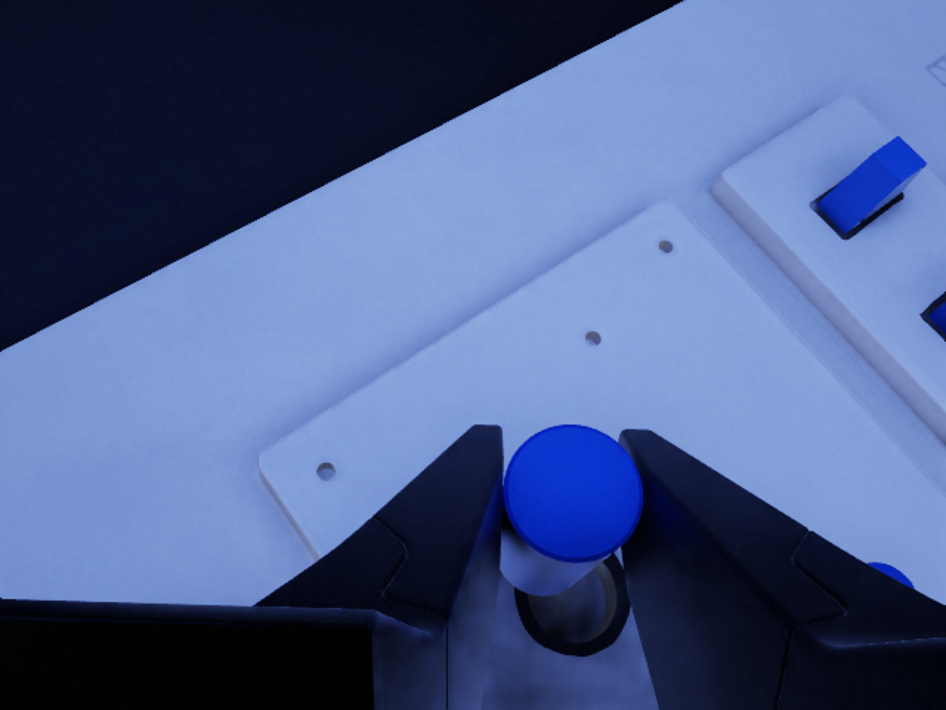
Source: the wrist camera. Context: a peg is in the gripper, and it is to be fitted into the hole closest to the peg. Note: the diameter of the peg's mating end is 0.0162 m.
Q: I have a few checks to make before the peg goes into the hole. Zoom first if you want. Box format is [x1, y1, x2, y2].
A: [230, 260, 680, 710]
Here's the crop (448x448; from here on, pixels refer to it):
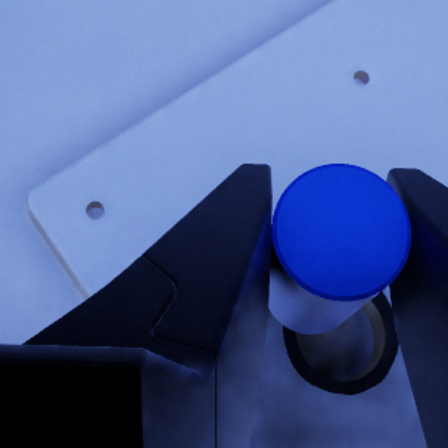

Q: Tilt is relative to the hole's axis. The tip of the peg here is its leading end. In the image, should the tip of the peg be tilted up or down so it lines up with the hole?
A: down

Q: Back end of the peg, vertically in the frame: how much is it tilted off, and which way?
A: 3°, down
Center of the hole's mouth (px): (341, 331)

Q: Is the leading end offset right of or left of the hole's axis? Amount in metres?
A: 0.0081 m left
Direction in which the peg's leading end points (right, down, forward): [0.01, 0.36, 0.93]
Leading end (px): (309, 286)
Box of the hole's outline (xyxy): [296, 284, 386, 380]
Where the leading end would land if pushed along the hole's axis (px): (297, 296)
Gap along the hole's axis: 0.0102 m
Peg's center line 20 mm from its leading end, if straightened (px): (339, 262)
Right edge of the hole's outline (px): (387, 332)

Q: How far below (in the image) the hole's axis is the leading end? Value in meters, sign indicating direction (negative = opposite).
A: -0.0062

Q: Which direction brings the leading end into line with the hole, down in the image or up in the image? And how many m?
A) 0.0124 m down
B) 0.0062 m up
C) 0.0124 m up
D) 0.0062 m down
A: D
